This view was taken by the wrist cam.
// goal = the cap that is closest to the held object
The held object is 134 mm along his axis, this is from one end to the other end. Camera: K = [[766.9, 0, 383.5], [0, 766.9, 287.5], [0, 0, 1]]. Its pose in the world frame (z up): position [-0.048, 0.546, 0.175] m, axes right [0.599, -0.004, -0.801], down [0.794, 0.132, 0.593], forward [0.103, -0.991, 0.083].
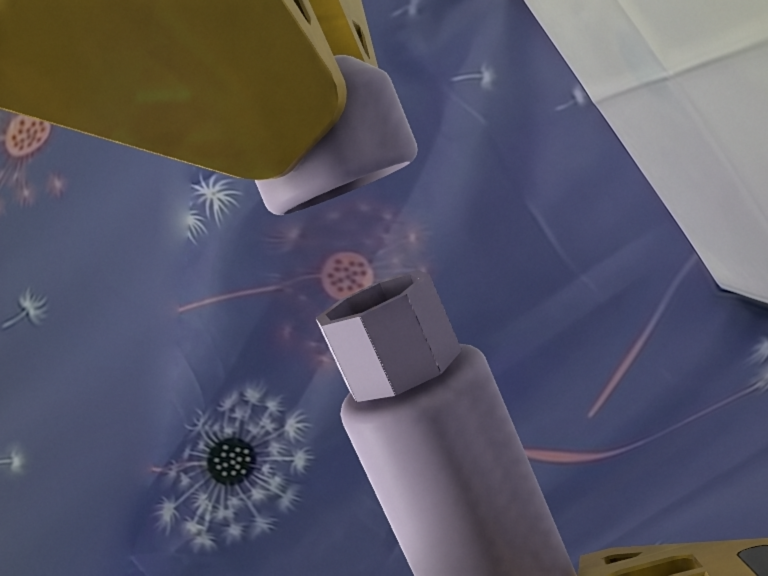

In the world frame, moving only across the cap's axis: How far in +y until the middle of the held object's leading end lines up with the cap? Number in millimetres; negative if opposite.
-0.5
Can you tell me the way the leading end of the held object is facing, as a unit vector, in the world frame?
[-0.97, 0.08, -0.23]
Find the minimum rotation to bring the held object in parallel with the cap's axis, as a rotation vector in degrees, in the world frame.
[-2, -1, 7]
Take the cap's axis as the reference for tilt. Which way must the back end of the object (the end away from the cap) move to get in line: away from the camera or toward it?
Toward it
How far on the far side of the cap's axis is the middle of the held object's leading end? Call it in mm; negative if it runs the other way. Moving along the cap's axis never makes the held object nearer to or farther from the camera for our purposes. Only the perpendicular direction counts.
-0.3
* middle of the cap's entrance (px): (346, 187)
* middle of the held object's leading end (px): (371, 296)
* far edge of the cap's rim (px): (347, 191)
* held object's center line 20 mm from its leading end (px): (428, 425)
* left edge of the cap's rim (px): (282, 214)
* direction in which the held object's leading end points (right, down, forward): [-0.40, -0.90, -0.20]
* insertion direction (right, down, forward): [-0.38, -0.92, -0.07]
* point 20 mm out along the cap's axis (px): (403, 325)
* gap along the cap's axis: 14.7 mm
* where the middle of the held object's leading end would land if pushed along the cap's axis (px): (329, 194)
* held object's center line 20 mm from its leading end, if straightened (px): (427, 432)
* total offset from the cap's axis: 2.5 mm
